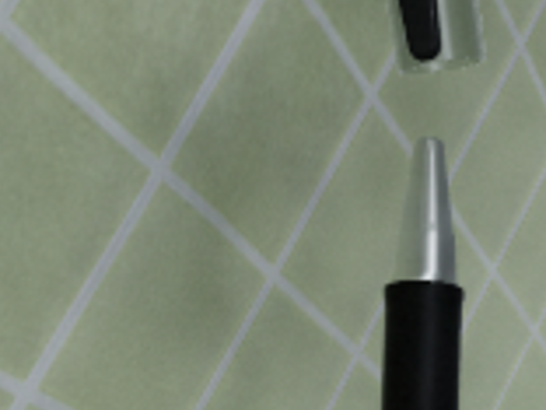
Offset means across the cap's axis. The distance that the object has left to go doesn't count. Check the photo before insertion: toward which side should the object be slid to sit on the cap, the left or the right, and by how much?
The right, 2.5 mm

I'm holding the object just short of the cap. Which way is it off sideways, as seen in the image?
Left.

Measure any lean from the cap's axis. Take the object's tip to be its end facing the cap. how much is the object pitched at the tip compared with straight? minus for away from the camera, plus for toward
-16°

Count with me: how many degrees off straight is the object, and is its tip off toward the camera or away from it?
16 degrees, away from the camera.

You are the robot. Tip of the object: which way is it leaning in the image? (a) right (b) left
a

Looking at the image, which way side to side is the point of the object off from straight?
Right

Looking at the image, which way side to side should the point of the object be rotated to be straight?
Left
